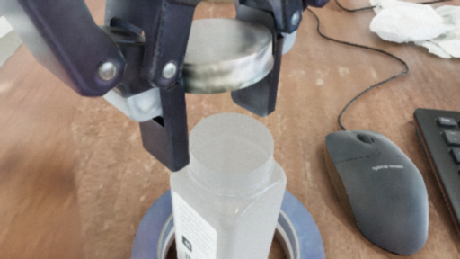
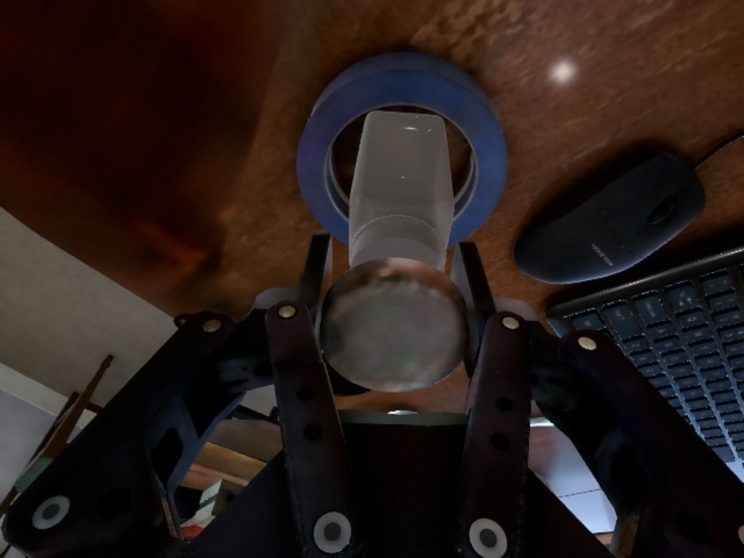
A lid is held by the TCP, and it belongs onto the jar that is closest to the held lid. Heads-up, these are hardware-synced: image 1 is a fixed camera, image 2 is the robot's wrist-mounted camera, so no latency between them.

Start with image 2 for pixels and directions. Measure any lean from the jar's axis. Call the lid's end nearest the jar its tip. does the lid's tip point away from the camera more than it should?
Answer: yes
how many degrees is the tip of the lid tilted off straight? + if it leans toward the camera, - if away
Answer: -9°
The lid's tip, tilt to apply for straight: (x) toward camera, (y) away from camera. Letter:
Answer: x
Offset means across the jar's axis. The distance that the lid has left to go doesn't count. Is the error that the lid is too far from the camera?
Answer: No
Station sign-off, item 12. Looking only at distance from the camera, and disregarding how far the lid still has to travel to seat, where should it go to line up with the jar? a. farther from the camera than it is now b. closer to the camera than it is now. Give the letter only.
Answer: a
